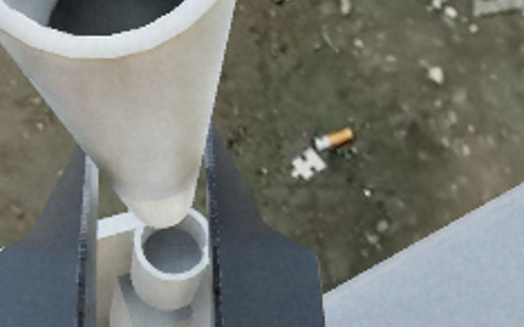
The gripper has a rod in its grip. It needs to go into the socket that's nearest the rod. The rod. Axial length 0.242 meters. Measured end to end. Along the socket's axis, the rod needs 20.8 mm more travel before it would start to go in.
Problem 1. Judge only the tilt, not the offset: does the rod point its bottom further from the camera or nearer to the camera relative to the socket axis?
further
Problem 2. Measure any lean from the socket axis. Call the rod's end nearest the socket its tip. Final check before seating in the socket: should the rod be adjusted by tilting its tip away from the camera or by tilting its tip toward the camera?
It should be adjusted by tilting its tip 14° toward the camera.
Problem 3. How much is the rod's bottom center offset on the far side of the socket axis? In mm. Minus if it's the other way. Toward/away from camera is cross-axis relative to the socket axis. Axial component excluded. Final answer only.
4.1
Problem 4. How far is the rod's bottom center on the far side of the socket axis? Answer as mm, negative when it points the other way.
4.1
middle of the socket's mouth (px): (174, 242)
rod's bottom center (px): (160, 194)
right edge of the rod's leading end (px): (193, 200)
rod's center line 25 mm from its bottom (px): (158, 187)
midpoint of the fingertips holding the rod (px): (150, 107)
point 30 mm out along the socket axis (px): (181, 204)
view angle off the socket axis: 16°
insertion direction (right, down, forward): [-0.06, 0.25, 0.97]
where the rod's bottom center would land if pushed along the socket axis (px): (156, 221)
